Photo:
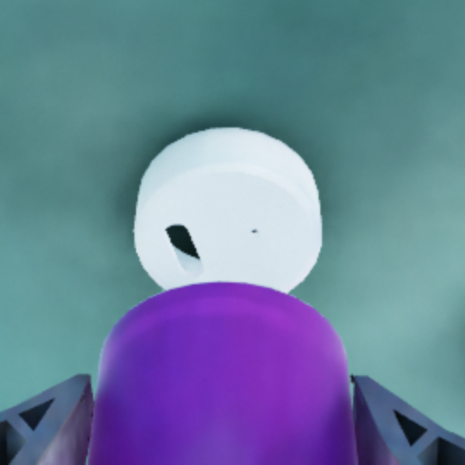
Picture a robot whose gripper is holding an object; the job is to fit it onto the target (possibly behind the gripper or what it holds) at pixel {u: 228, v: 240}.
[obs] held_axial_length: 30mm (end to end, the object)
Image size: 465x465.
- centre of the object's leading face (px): [223, 366]
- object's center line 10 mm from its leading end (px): [223, 442]
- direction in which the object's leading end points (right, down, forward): [0.01, -0.61, 0.79]
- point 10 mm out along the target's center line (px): [227, 295]
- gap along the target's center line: 17.1 mm
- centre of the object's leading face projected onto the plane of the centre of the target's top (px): [224, 267]
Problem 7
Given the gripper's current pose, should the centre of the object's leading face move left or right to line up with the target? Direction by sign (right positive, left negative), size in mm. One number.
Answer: +0.4
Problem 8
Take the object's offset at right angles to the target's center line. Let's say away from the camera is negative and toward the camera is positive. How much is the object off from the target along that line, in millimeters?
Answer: -4.1 mm
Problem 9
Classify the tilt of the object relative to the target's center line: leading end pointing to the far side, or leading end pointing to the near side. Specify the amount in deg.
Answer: near side, 5 deg
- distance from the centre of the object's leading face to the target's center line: 4.2 mm
